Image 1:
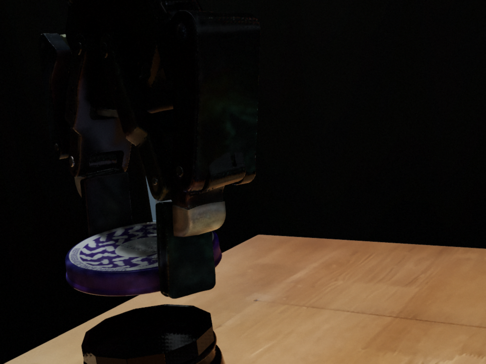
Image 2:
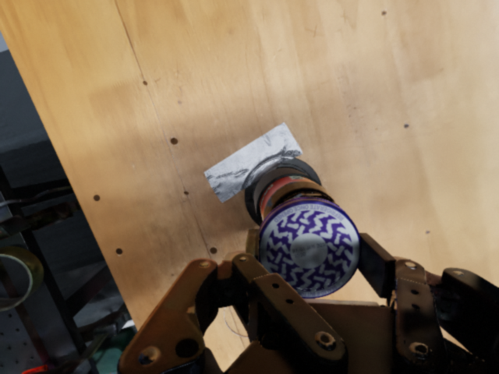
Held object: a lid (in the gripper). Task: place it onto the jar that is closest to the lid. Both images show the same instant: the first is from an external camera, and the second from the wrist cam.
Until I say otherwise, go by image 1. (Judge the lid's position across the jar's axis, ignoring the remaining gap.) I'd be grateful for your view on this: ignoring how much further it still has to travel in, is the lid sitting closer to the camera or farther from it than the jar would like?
closer

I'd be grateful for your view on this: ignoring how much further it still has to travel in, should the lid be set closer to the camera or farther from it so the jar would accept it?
farther

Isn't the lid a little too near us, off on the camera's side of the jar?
Yes

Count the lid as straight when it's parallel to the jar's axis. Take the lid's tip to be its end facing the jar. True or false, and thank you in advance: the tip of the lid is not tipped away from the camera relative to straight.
False

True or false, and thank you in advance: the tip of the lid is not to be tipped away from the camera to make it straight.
True

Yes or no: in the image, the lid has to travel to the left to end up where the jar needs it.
Yes
